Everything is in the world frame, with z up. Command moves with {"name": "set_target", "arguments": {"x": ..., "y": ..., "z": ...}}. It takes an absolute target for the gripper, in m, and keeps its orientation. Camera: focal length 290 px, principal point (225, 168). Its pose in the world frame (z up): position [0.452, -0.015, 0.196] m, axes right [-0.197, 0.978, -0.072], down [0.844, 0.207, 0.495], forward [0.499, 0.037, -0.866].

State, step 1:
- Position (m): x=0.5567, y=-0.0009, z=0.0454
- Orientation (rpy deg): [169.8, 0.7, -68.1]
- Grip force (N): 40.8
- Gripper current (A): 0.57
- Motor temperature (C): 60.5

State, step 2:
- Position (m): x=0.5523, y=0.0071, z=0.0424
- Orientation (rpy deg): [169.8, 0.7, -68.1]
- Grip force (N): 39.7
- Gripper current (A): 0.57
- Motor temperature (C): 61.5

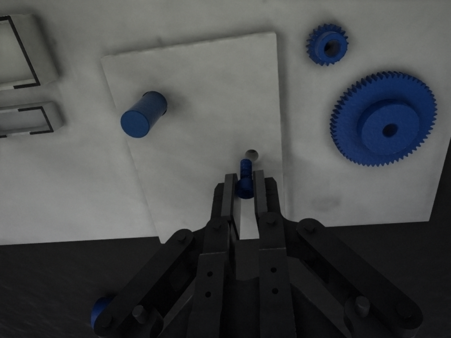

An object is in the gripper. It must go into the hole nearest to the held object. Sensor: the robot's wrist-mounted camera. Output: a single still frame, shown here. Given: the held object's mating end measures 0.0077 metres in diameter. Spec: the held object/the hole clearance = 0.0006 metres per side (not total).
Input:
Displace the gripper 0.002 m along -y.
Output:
{"name": "set_target", "arguments": {"x": 0.5523, "y": 0.0051, "z": 0.0424}}

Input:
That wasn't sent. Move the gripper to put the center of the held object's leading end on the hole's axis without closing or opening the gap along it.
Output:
{"name": "set_target", "arguments": {"x": 0.5476, "y": 0.0097, "z": 0.0424}}

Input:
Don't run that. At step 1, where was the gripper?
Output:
x=0.5567, y=-0.0009, z=0.0454

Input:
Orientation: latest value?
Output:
[169.8, 0.7, -68.1]
